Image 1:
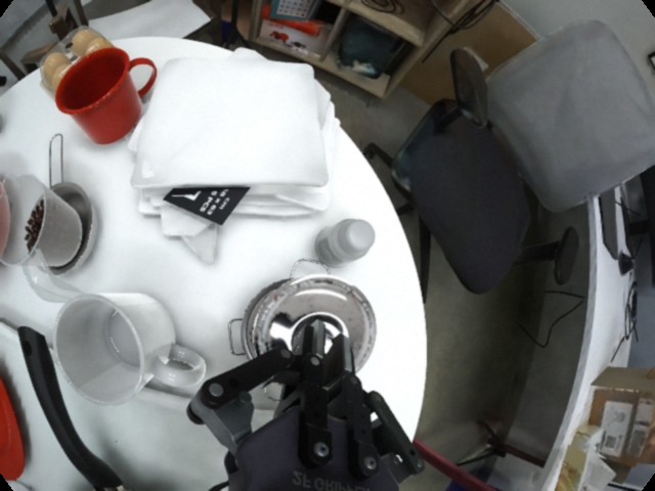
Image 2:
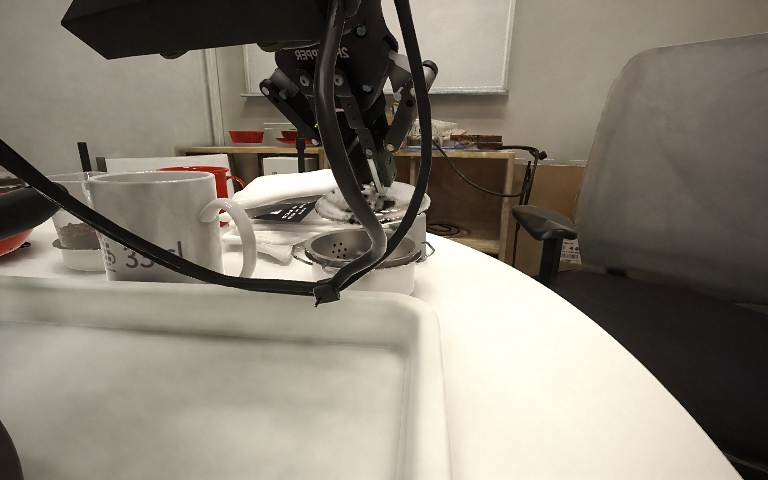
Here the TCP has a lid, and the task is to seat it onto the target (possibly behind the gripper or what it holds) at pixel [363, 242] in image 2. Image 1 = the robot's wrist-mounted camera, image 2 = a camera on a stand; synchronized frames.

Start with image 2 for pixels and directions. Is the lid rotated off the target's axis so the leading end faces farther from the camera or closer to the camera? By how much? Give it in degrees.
farther, 9.8 degrees
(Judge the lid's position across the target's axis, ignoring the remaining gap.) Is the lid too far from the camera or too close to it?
Too far from the camera, by 3.4 mm.
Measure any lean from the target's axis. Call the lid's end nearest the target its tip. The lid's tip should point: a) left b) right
a
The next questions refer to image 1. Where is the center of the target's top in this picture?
[298, 334]
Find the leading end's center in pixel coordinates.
[317, 336]
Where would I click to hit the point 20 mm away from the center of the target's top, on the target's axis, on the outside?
[303, 337]
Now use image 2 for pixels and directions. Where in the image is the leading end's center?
[372, 202]
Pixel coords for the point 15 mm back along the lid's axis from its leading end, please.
[371, 185]
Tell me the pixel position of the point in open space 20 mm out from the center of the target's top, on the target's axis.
[363, 220]
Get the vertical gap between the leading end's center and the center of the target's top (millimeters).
34.4 mm
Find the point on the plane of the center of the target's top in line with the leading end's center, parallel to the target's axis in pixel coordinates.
[372, 241]
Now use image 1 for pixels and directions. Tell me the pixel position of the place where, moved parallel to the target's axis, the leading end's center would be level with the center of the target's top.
[306, 330]
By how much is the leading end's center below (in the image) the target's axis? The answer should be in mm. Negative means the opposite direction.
-3.2
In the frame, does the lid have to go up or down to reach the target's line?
It has to go down in the frame.
